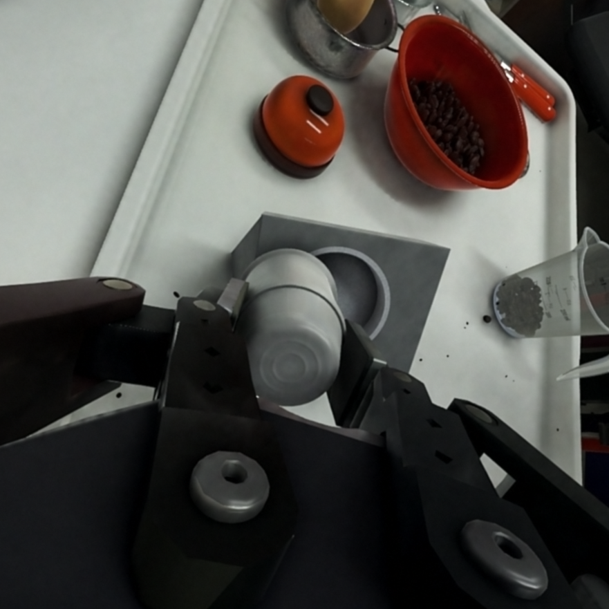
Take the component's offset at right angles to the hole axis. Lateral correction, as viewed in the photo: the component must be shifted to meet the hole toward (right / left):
Right
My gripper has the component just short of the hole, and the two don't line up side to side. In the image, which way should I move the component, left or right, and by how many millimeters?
Right, 20.0 mm
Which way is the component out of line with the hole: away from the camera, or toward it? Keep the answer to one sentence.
It is out of line toward the camera.
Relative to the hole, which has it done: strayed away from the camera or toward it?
toward
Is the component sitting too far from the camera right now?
No
